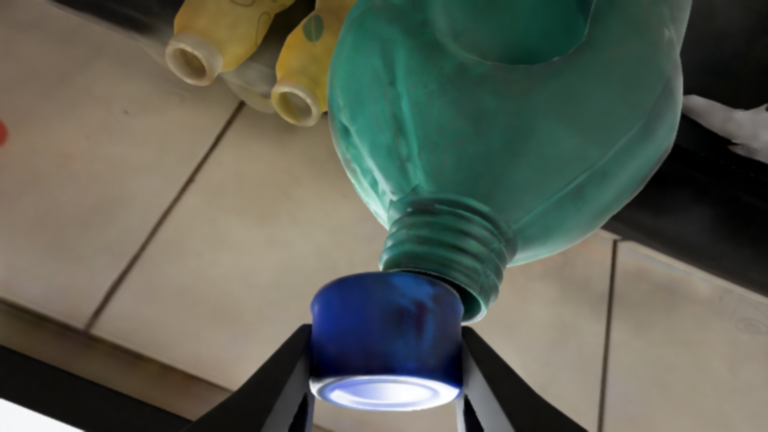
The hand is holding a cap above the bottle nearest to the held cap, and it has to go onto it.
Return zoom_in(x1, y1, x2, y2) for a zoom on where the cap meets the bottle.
zoom_in(170, 92, 510, 432)
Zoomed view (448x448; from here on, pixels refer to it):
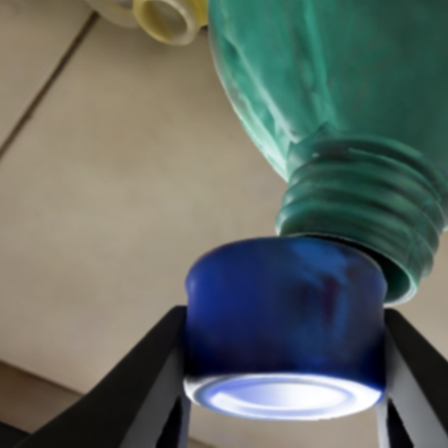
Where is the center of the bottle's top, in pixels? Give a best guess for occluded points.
(344, 271)
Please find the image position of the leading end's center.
(285, 280)
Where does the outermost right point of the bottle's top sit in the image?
(416, 296)
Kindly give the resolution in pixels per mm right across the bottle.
5.5
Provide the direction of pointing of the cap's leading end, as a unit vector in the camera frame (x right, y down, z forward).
[0.02, -0.83, 0.56]
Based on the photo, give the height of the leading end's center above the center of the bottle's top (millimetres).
7 mm
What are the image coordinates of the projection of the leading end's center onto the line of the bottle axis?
(333, 304)
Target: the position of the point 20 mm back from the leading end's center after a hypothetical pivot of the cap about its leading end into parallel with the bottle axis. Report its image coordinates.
(246, 391)
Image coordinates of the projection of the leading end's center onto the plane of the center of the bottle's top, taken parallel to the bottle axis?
(297, 247)
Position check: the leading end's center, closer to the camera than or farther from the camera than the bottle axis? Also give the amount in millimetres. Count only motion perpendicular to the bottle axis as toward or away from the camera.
Closer, 3 mm
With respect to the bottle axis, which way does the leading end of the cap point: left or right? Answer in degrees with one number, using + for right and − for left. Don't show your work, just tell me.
-17.6
